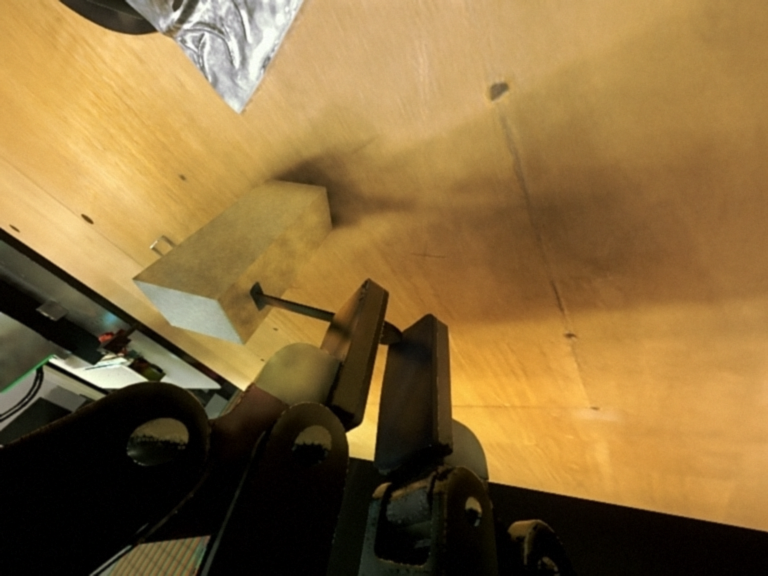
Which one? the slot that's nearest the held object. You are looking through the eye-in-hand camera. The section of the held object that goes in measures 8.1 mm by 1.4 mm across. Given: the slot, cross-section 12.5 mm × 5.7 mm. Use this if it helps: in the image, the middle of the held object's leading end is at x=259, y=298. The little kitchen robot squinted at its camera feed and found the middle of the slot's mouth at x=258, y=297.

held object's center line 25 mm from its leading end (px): x=318, y=314
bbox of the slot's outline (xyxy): [249, 281, 267, 311]
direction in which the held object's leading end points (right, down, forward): [-0.93, -0.22, 0.28]
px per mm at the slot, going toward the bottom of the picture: 2.7
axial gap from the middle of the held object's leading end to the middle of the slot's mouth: 2 mm
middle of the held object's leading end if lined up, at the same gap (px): x=263, y=298
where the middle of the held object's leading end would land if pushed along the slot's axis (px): x=254, y=296
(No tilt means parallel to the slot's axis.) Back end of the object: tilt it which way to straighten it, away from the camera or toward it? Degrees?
Away from the camera, 4°
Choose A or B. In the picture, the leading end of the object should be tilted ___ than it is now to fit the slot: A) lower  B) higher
A
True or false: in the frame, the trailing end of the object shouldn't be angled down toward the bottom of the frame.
True
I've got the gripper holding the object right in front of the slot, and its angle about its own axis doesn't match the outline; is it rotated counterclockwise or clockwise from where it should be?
It's rotated 15° counterclockwise from where it should be.
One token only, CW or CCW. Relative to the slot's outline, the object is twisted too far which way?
CCW
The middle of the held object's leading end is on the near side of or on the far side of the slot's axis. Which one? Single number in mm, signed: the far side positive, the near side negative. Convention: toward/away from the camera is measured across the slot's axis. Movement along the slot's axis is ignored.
-2
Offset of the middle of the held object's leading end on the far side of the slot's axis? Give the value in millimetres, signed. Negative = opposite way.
-2
